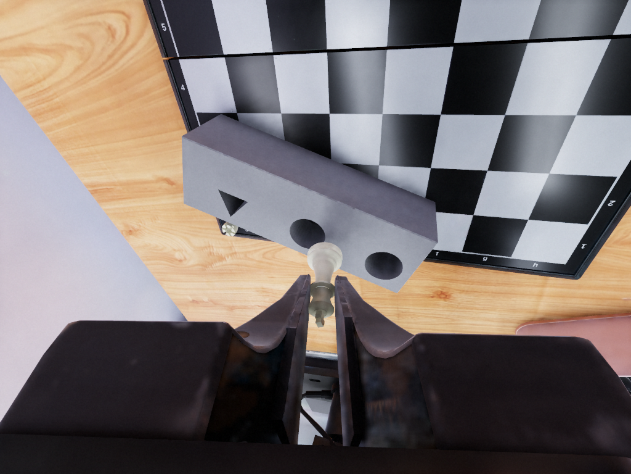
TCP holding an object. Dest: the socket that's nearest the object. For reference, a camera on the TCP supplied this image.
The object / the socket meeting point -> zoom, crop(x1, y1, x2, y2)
crop(240, 180, 410, 350)
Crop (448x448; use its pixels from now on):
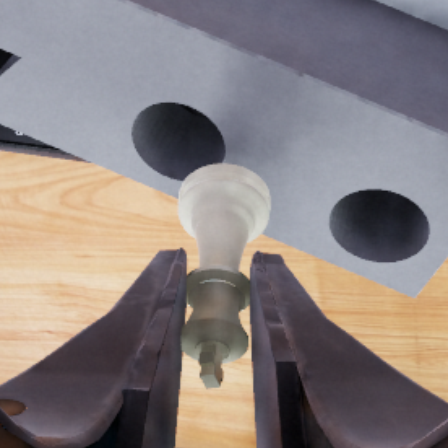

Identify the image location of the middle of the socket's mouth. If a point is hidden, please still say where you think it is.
(177, 143)

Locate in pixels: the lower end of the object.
(224, 197)

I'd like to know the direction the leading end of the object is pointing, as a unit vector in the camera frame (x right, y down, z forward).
[0.08, -0.63, 0.77]

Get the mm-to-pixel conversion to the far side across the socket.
3.2

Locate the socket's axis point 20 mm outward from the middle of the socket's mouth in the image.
(151, 198)

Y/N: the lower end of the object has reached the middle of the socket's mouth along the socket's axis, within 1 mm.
no

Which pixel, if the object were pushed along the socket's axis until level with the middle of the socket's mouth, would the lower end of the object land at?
(243, 148)

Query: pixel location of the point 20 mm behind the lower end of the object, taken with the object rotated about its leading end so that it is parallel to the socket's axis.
(199, 263)

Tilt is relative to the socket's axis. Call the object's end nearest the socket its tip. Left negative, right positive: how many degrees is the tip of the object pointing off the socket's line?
-11°

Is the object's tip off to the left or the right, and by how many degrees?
The left, 11°

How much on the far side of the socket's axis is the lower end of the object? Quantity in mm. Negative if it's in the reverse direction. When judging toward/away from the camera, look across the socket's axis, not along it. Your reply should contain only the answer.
-6.6

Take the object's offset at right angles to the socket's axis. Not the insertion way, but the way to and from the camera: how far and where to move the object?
6.6 mm farther from the camera

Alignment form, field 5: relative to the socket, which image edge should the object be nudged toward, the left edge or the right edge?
Left edge

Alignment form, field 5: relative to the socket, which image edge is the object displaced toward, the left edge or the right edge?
Right edge

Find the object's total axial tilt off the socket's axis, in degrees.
11
